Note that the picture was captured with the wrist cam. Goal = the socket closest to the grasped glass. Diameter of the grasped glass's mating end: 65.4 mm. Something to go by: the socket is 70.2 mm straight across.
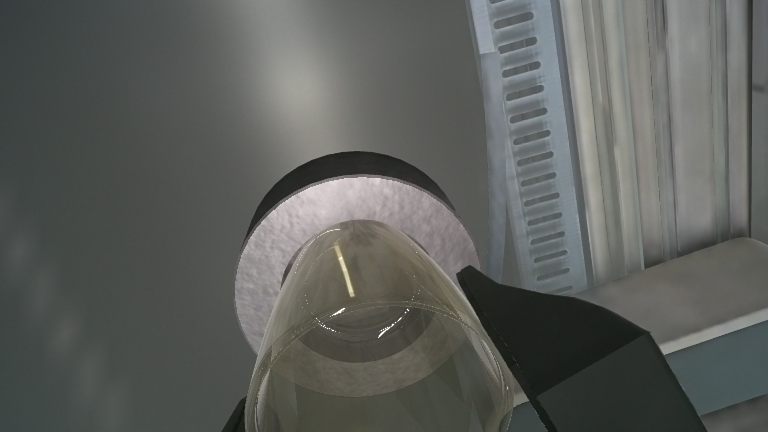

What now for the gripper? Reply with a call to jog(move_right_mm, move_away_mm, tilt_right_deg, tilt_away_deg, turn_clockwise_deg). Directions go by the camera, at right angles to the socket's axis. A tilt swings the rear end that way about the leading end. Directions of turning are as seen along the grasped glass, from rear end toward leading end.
jog(0.0, 14.8, -1, -1, 0)
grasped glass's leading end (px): (359, 280)
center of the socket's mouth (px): (360, 295)
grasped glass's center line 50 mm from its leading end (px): (371, 353)
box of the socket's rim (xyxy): [280, 221, 439, 362]
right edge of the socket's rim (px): (439, 285)
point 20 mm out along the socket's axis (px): (363, 319)
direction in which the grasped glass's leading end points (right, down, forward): [-0.12, -0.36, 0.92]
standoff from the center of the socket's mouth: 1.4 cm
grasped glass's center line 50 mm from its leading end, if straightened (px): (367, 351)
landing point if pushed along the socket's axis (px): (357, 265)
